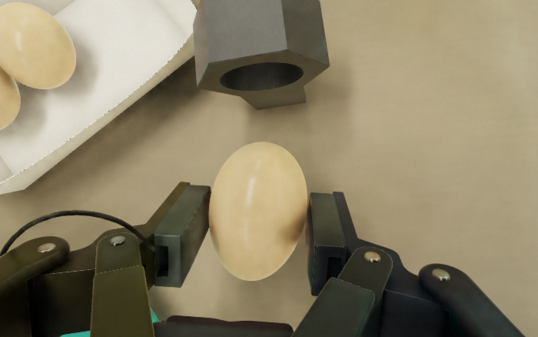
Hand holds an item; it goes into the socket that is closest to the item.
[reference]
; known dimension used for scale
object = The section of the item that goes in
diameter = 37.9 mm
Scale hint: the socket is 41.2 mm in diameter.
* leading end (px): (268, 142)
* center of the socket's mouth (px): (261, 78)
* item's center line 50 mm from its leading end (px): (250, 254)
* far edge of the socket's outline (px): (263, 90)
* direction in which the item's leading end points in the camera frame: [0.15, -0.99, -0.02]

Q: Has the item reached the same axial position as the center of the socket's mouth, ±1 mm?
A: no
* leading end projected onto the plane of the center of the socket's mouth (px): (260, 69)
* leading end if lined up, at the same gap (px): (269, 146)
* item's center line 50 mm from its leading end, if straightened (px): (281, 264)

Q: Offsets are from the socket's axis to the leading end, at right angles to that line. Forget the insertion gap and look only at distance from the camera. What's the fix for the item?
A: Move it away from the camera.

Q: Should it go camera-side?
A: No.

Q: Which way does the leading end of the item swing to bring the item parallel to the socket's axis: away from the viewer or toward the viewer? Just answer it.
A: away

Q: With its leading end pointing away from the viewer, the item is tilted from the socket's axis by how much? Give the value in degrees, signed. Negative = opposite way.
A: -15

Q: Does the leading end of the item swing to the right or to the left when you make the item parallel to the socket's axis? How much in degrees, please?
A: left, 15°
